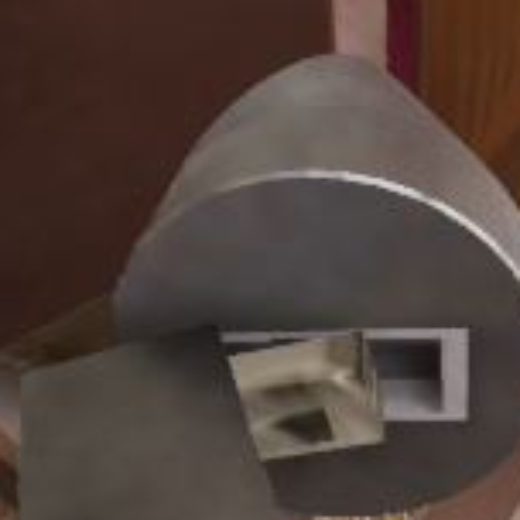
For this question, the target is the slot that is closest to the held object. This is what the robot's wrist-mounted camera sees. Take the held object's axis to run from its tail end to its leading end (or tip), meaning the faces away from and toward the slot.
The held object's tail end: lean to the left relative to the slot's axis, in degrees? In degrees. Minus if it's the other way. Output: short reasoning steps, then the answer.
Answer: Leading end at [262, 385]
10 mm back along its center line: [253, 444]
If it were straight, that would be at [247, 443]
The difference has a component of 6.7 px to the right
At about 8.79 px/mm, that's 6.7 / 8.79 = 0.8 mm
Its tail end leans asin(0.8 / 10) = 5° that way, so its leading end points to the left
=> -5
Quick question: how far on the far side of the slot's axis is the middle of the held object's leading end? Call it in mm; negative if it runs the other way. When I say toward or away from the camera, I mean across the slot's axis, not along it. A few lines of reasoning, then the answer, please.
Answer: Leading end at [262, 385], slot at [323, 377]
Gap along the axis ≈ 1.4 mm
Pushed straight in, it lands at [264, 378]
Its miss has a component of 13.3 px further from the camera
Scale that way ≈ 6.03 px/mm
Offset = 13.3 / 6.03 = 2.2 mm
=> 2.2
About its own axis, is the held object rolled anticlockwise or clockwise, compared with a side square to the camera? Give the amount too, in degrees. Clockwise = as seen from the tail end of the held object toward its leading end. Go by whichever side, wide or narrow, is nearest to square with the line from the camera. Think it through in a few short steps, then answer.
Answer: Across its leading end, its midline runs from [160, 404] to [373, 365]
Square to the camera, that would run from [150, 368] to [374, 402]
So it's rolled about 25° anticlockwise
=> anticlockwise, 25 degrees
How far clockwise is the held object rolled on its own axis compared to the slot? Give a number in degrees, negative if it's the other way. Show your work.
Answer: Across its leading end, its midline runs from [160, 404] to [373, 365]
Matched to the slot, that would run from [154, 392] to [376, 378]
So it's rolled about 9° anticlockwise
=> -9
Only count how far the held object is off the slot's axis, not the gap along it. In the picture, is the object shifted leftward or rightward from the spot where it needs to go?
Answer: It's shifted leftward.
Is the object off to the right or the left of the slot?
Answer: It's off to the left.
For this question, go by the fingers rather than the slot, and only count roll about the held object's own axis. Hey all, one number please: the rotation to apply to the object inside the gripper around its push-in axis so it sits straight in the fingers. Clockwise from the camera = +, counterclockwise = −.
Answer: 11°
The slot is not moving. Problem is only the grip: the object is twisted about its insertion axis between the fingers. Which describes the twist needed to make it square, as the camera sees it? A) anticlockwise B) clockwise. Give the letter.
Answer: B
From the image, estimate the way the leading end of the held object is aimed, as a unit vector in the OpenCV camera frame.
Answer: [0.07, -0.69, 0.72]
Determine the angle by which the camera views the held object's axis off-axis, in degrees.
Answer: 43 degrees
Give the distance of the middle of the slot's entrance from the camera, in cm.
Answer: 9.4 cm
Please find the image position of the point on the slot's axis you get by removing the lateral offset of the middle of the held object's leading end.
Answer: [321, 385]
